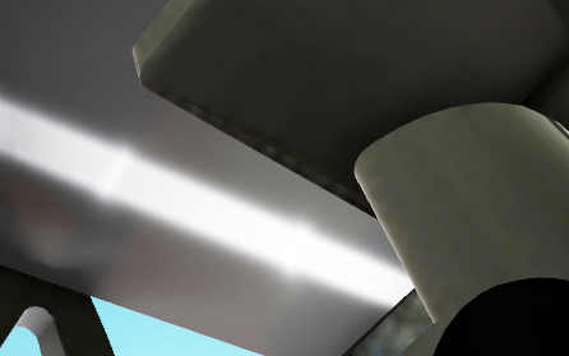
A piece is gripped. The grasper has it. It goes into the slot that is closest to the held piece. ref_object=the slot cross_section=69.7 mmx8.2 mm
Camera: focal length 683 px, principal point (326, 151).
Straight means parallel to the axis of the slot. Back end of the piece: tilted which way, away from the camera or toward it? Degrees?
Toward the camera, 4°
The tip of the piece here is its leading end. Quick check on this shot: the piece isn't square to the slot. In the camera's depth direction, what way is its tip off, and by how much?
Away from the camera, 4°
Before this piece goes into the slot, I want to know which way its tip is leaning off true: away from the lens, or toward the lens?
Away from the lens
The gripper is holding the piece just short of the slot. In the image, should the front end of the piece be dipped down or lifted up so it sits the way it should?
down
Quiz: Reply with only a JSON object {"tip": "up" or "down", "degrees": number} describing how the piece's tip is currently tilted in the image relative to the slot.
{"tip": "up", "degrees": 2}
